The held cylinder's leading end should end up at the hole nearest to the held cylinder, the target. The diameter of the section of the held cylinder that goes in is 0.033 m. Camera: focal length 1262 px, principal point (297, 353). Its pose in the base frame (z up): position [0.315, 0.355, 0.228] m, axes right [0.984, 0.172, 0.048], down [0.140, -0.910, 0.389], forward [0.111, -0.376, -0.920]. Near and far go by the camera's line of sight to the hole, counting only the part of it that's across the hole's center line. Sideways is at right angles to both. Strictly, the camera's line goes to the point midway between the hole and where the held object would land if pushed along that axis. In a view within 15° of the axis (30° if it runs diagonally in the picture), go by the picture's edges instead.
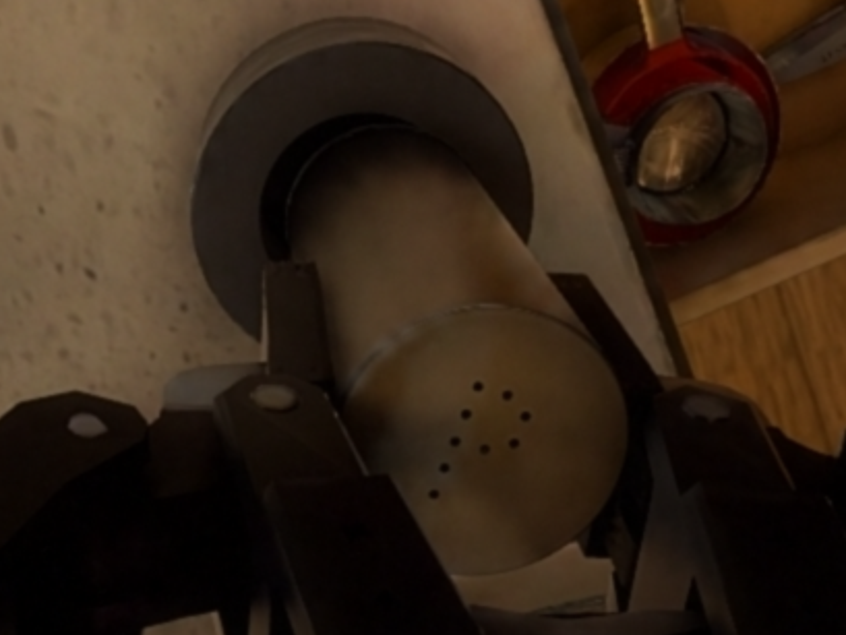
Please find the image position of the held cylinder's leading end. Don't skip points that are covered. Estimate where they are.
(384, 222)
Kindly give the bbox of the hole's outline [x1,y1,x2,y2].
[259, 112, 466, 314]
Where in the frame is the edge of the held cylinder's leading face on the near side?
(351, 129)
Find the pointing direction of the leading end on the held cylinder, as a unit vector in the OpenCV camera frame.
[-0.06, -0.39, 0.92]
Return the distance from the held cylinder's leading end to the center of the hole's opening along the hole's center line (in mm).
2.4 mm
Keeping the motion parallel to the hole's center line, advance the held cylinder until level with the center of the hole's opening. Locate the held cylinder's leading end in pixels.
(383, 218)
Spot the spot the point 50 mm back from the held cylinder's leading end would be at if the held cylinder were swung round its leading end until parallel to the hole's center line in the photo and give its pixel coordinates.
(428, 338)
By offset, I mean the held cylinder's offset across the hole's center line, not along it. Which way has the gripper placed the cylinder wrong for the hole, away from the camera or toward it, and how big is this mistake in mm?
Away from the camera, 1.4 mm.
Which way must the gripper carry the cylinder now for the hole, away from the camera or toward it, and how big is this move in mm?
Toward the camera, 1.4 mm.
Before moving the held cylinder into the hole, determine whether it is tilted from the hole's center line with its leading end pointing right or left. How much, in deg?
left, 1°
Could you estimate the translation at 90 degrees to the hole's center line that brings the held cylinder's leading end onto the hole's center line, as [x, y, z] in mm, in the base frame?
[-3.3, -0.3, 0.0]
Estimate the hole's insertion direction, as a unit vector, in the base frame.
[0.00, 0.00, -1.00]
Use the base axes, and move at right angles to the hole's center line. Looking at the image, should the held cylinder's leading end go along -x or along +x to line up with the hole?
-x
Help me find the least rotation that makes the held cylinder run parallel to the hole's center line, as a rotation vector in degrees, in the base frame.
[0, -1, 0]
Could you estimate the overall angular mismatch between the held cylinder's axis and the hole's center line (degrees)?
1°
